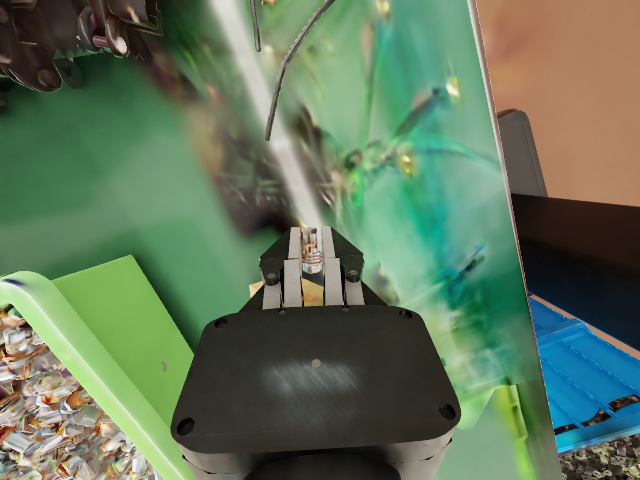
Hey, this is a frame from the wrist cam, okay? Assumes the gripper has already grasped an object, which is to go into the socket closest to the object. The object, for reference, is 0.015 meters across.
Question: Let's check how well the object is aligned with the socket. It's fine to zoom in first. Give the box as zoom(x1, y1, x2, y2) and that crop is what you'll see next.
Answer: zoom(260, 190, 400, 330)
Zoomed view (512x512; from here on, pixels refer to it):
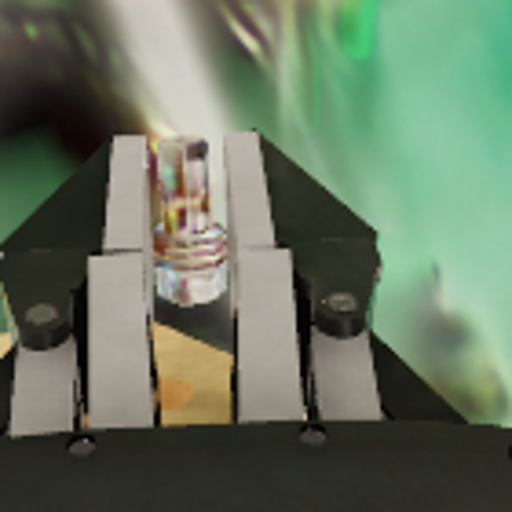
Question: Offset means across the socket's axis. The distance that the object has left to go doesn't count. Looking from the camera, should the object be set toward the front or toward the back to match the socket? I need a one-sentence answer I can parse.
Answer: It should be set toward the back.
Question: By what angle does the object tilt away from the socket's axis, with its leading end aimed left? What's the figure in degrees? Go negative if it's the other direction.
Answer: 0
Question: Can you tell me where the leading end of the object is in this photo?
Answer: [192, 294]
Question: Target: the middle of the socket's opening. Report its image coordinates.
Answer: [155, 393]
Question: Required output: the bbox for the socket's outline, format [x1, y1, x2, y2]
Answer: [116, 377, 193, 411]
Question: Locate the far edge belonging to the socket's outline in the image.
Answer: [154, 377]
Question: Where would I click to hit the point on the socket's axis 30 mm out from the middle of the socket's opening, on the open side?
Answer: [144, 258]
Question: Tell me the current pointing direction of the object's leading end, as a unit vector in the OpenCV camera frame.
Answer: [0.05, 0.97, 0.24]
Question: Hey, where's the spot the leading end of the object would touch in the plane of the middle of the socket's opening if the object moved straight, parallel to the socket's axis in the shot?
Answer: [199, 409]
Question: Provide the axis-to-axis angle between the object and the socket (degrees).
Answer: 0°
